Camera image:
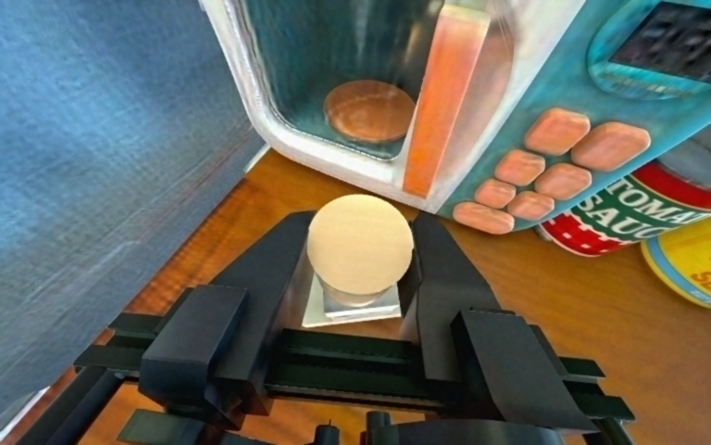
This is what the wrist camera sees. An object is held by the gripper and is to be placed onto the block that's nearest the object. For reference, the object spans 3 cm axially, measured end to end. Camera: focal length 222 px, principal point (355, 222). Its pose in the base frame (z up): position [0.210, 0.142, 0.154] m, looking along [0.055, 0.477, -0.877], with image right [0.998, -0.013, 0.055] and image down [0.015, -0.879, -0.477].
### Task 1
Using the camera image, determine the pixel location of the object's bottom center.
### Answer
(354, 267)
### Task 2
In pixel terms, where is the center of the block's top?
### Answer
(358, 272)
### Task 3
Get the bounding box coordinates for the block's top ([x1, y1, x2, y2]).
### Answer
[320, 237, 401, 313]
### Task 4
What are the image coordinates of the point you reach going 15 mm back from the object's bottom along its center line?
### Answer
(357, 255)
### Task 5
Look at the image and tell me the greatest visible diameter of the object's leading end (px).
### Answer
75 px
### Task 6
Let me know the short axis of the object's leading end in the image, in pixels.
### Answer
73 px
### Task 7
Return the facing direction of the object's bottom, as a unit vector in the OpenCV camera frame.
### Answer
[-0.06, 0.44, 0.90]
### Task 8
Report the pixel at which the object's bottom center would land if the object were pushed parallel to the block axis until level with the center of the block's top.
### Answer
(353, 272)
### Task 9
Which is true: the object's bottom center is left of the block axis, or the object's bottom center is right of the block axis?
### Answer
Left
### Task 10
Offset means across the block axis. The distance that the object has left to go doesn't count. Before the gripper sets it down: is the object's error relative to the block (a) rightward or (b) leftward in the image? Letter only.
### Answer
b
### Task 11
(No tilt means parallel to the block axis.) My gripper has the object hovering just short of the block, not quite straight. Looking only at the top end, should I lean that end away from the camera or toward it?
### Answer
Away from the camera.
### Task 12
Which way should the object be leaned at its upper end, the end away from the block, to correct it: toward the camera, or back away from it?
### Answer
Back away from it
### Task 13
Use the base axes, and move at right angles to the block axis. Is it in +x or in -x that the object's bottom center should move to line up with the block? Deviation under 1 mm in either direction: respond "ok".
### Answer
+x
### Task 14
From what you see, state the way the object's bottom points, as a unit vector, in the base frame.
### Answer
[0.00, 0.04, -1.00]
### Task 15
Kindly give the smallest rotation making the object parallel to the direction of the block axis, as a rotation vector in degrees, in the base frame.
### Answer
[-2, 0, 0]
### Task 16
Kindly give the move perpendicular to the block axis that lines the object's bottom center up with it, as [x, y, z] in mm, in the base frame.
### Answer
[2.1, 0.0, 0.0]
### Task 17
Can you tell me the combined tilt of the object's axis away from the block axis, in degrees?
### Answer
2.4°
